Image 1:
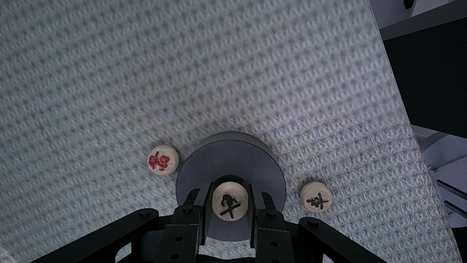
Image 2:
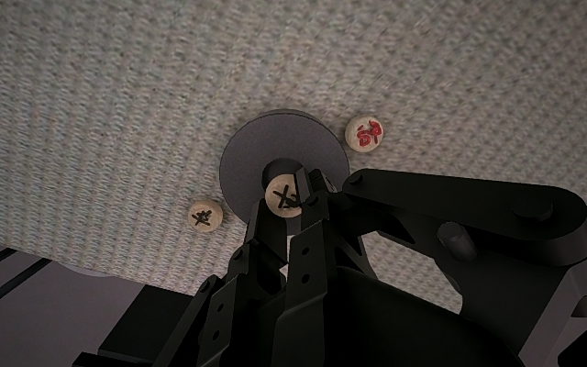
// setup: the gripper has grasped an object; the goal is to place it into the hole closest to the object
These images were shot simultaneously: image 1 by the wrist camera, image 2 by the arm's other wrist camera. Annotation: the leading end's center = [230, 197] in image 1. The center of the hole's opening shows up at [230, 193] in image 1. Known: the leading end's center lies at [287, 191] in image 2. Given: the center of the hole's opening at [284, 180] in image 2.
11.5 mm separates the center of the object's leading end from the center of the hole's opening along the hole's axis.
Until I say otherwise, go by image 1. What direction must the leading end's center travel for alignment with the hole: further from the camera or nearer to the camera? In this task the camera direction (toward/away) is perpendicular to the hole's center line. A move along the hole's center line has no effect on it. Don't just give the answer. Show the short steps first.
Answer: Image 1: leading end at [230, 197], hole at [230, 193]
Image 2: leading end at [287, 191], hole at [284, 180]
Let g be the gap along the axis, d the offset away from image 1's camera, and s the offset to the right in image 1
s ≈ 0.3 mm
In image 1 it looks 2.5 mm out along the axis: 0.47 g + 0.88 d = 2.5
In image 2 it looks 6.6 mm out along the axis: 0.35 g - 0.71 d + 0.61 s = 6.6
Solving: g = 11.6 mm, d = -3.3 mm
=> further
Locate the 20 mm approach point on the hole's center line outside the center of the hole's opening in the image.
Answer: [229, 208]
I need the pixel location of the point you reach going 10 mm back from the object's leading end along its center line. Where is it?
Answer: [230, 204]
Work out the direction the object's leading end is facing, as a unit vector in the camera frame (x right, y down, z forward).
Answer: [0.02, -0.14, 0.99]
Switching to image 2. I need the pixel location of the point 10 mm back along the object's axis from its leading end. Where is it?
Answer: [287, 199]
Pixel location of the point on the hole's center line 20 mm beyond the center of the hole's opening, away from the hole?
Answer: [283, 193]
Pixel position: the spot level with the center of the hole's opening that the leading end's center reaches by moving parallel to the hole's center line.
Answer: [287, 184]
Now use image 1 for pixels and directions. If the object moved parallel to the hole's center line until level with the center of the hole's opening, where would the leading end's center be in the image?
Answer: [231, 189]
